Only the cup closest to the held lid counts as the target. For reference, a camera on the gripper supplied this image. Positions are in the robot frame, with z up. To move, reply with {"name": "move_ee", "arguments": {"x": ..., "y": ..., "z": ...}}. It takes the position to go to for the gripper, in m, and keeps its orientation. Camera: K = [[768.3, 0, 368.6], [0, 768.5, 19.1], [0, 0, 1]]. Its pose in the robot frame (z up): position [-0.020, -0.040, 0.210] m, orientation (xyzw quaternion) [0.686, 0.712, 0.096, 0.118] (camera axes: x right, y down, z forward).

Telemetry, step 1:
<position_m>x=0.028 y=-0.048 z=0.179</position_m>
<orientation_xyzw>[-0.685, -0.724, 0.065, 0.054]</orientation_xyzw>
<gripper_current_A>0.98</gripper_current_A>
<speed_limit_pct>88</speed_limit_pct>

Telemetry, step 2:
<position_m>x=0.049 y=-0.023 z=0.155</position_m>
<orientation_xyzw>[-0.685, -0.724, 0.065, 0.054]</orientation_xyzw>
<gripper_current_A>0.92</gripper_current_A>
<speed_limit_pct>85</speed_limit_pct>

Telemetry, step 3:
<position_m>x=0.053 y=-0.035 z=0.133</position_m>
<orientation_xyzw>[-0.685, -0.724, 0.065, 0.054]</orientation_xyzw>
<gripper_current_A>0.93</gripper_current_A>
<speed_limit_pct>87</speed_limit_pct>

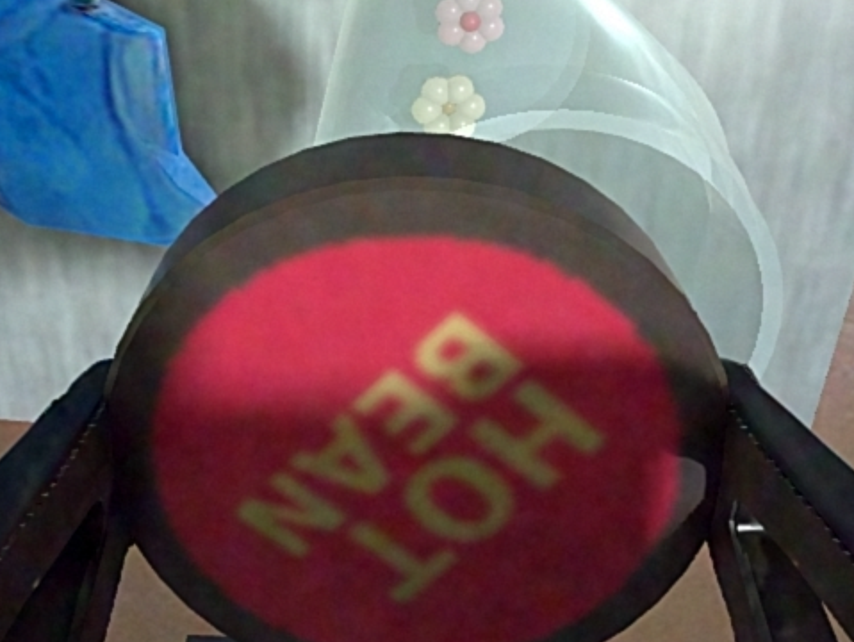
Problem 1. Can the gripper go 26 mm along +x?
{"name": "move_ee", "arguments": {"x": 0.079, "y": -0.035, "z": 0.133}}
